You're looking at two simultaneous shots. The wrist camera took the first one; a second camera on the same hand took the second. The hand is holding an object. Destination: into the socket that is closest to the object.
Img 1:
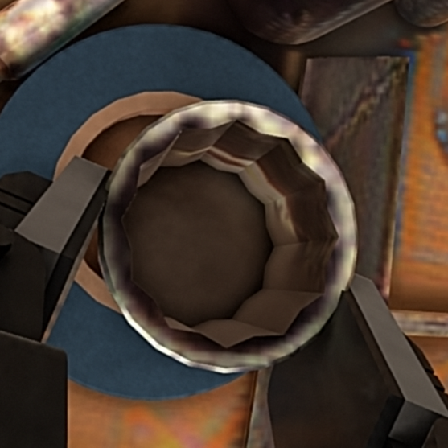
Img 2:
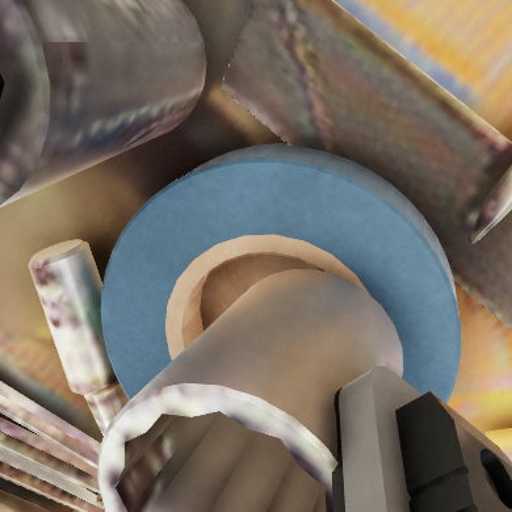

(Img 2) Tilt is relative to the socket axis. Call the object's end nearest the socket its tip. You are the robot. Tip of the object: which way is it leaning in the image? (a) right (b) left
a
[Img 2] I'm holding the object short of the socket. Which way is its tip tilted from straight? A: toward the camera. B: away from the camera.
A
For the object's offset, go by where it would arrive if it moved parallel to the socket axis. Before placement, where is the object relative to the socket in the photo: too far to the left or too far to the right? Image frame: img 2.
It's too far to the right.
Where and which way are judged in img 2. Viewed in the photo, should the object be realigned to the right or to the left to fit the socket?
Left
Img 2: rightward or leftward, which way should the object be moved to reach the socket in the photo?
leftward
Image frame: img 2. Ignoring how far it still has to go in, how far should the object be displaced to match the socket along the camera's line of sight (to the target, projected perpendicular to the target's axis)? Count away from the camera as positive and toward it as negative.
+3.0 mm
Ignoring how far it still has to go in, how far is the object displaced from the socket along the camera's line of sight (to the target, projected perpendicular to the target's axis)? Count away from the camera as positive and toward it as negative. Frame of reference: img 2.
-3.0 mm
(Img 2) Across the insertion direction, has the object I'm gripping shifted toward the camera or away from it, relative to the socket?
It has shifted toward the camera.
